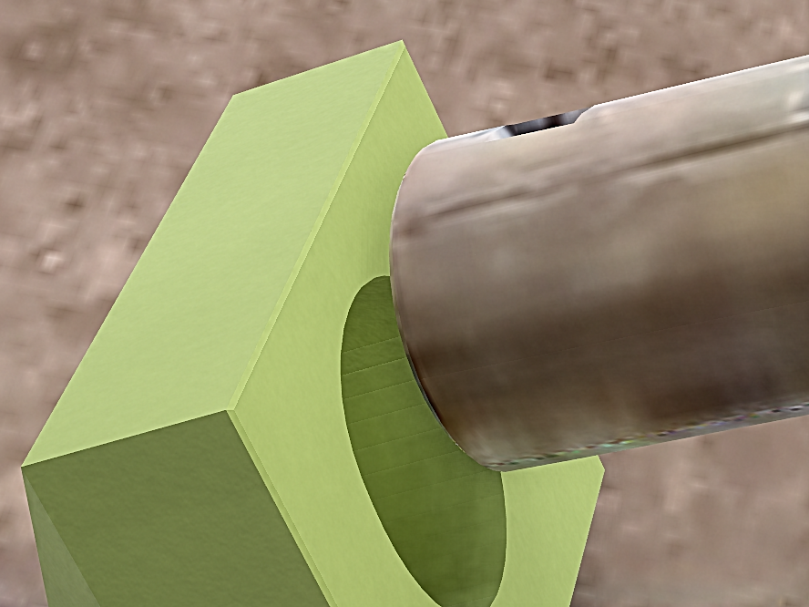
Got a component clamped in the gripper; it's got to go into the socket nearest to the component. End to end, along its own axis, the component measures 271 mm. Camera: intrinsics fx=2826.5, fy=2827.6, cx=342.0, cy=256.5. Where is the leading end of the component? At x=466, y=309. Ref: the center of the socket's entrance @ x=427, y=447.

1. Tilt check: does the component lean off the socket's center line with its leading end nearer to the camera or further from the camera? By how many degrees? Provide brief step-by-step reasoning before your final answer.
If it were straight, the component would be seen about 69° from end-on
It's seen about 65° from end-on
Its back end leans 69 - 65 = 4° nearer to the camera, so its leading end points further from the camera
Answer: 4° further
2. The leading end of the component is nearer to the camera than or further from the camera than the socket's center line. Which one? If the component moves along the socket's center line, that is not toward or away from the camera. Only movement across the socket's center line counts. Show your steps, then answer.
Leading end at x=466, y=309, socket at x=427, y=447
Gap along the axis ≈ 6.7 mm
Pushed straight in, it lands at x=434, y=318
Its miss has a component of 41.2 px further from the camera
Scale that way ≈ 2.01 px/mm
Offset = 41.2 / 2.01 = 20.5 mm
Answer: further
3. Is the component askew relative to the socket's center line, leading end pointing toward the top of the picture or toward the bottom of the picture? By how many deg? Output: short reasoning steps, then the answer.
Leading end at x=466, y=309
50 mm back along its center line: x=713, y=260
If it were straight, that would be at x=715, y=239
The difference has a component of 20.4 px toward the bottom of the picture
At about 5.55 px/mm, that's 20.4 / 5.55 = 3.7 mm
Its back end leans asin(3.7 / 50) = 4° that way, so its leading end points toward the top of the picture
Answer: 4° up
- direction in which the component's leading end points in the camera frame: [-0.87, 0.19, 0.46]
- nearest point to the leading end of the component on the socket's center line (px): x=460, y=439
